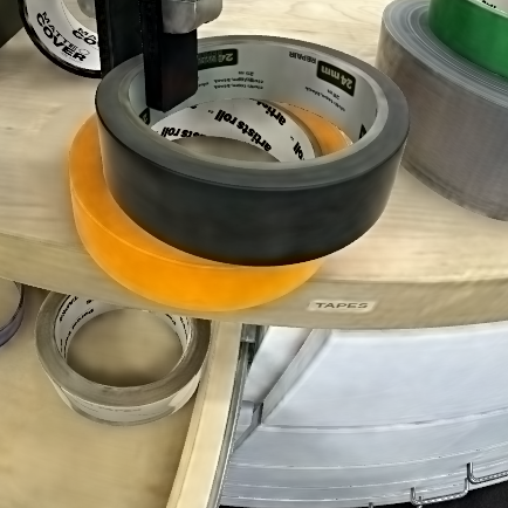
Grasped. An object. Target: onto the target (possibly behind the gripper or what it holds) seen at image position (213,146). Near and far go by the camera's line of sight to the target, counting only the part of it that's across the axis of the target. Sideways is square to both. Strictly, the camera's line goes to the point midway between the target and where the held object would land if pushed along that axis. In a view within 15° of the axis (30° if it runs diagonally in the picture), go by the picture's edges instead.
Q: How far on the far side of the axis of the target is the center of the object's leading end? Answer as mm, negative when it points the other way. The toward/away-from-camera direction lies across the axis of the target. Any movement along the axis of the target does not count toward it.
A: -14

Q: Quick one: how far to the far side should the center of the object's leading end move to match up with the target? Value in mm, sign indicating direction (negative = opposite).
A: 14

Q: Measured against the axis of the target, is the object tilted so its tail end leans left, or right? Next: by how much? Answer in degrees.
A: 2° left

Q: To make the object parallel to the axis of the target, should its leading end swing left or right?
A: Left

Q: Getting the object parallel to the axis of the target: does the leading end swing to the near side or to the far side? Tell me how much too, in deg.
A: 5° to the far side

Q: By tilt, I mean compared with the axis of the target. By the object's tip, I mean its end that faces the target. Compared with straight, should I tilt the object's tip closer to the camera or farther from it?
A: Farther from the camera.
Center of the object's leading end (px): (249, 154)
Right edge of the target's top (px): (355, 159)
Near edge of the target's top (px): (189, 266)
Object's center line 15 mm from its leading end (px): (252, 113)
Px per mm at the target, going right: 2.7
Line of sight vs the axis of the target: 52°
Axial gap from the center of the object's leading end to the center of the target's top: 9 mm
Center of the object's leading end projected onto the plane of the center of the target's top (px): (246, 176)
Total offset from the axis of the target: 19 mm
